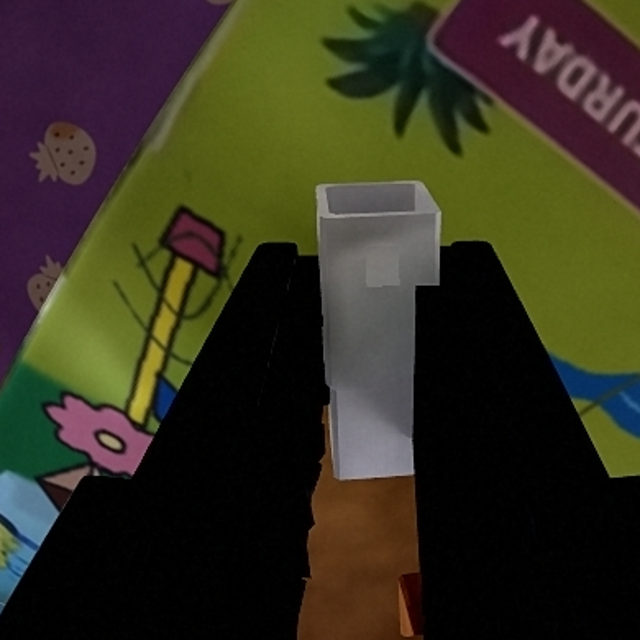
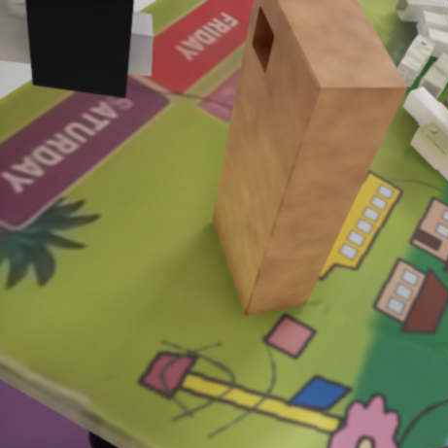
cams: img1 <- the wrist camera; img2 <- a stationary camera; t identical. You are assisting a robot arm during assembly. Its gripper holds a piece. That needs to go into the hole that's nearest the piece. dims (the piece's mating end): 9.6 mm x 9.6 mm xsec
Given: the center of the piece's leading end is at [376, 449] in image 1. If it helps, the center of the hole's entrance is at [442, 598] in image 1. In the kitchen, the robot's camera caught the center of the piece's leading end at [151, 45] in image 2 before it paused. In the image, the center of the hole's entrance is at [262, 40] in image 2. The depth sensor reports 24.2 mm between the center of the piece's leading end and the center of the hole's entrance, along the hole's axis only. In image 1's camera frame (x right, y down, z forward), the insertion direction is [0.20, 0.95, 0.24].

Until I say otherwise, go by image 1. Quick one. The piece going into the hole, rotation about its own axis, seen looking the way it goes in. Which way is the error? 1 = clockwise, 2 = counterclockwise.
2

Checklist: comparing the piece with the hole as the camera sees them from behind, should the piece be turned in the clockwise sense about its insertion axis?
Yes

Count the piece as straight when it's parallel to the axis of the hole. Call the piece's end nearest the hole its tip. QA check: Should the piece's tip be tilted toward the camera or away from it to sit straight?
The tip should be tilted 2° toward the camera.

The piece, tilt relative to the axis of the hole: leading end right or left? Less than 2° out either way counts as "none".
left

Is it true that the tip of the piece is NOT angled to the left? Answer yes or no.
no

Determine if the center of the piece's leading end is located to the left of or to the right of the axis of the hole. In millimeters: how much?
3.2 mm left

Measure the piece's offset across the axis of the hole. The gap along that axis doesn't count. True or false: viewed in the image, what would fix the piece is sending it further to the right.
True

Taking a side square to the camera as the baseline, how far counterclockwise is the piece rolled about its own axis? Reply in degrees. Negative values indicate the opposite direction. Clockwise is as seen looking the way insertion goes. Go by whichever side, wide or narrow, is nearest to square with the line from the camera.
+6

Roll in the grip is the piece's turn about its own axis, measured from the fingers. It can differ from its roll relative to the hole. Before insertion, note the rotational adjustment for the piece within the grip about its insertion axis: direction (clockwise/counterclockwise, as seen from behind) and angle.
Clockwise, 7°

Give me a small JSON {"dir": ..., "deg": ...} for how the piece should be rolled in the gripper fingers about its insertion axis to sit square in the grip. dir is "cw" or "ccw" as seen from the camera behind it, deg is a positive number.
{"dir": "cw", "deg": 7}
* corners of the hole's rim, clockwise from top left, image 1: [398, 575], [481, 561], [491, 622], [400, 637]
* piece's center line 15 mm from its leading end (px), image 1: [375, 315]
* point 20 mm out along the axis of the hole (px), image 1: [415, 474]
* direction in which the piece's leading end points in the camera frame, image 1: [0.01, 0.97, 0.25]
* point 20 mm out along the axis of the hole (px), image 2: [169, 37]
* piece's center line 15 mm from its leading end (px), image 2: [66, 33]
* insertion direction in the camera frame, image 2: [0.87, -0.16, 0.47]
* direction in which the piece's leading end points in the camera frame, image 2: [0.92, 0.00, 0.39]
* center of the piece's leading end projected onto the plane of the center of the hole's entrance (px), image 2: [267, 48]
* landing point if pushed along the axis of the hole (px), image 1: [416, 604]

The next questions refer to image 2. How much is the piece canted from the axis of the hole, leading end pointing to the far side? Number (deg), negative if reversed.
-8

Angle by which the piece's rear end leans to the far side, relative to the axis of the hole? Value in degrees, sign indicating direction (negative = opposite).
+8
